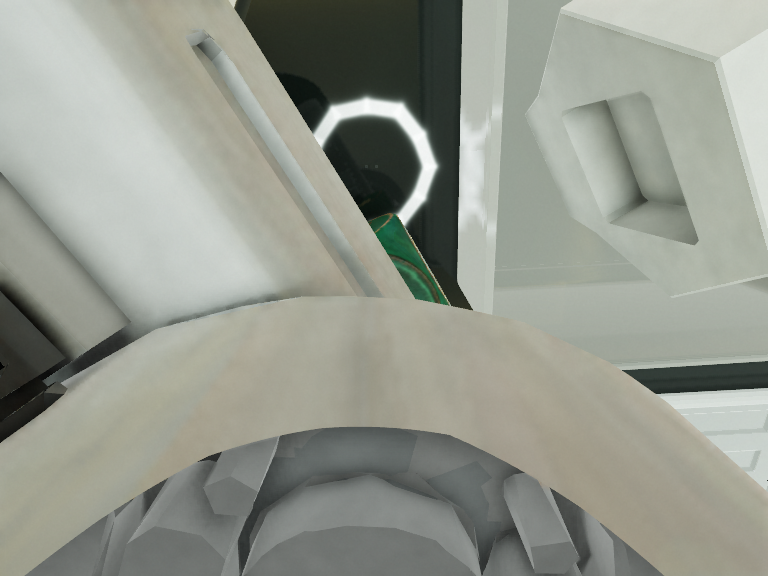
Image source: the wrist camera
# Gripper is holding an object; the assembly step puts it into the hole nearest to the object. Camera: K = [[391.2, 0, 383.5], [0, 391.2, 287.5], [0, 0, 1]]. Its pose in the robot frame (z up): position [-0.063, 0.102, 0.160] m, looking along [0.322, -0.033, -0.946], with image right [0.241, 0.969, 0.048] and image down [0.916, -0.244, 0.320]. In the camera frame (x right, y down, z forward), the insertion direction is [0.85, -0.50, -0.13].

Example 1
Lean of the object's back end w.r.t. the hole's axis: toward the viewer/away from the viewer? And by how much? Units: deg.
0°

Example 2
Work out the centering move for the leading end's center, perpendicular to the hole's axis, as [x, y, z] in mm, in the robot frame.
[4.1, 1.3, 7.6]

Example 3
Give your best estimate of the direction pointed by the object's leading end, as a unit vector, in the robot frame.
[-0.30, 0.95, 0.01]

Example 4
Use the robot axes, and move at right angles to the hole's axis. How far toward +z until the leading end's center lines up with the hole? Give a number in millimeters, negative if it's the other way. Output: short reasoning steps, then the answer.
Move toward the bottom of the picture ≈ 6.5 mm, along [0.90, 0.28, 0.32]
Move away from the viewer ≈ -5.8 mm, along [0.31, 0.10, -0.95]
z: 6.5 × 0.32 + -5.8 × -0.95 = 7.6 mm
Answer: +7.6

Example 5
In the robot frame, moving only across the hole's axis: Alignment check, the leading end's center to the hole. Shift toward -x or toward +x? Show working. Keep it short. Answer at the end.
Move toward the bottom of the picture ≈ 6.5 mm, along [0.90, 0.28, 0.32]
Move away from the viewer ≈ -5.8 mm, along [0.31, 0.10, -0.95]
x: 6.5 × 0.9 + -5.8 × 0.31 = 4.1 mm
Answer: +x

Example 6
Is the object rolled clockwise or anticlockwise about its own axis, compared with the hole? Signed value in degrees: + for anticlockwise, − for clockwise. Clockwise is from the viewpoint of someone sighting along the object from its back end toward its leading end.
+1

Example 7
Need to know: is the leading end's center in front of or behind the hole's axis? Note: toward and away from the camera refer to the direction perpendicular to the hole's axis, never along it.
Behind

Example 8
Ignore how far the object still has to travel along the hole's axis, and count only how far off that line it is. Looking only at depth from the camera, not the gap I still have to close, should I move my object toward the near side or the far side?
Toward the near side.
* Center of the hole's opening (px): x=621, y=171
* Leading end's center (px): x=427, y=264
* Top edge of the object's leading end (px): x=396, y=212
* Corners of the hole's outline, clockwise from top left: x=558, y=111, x=647, y=88, x=701, y=247, x=605, y=222
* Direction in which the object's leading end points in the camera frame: [0.85, -0.50, -0.13]

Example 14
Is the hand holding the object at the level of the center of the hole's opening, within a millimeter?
No
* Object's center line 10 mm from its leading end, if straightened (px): x=405, y=277
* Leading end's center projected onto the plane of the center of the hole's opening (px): x=604, y=160
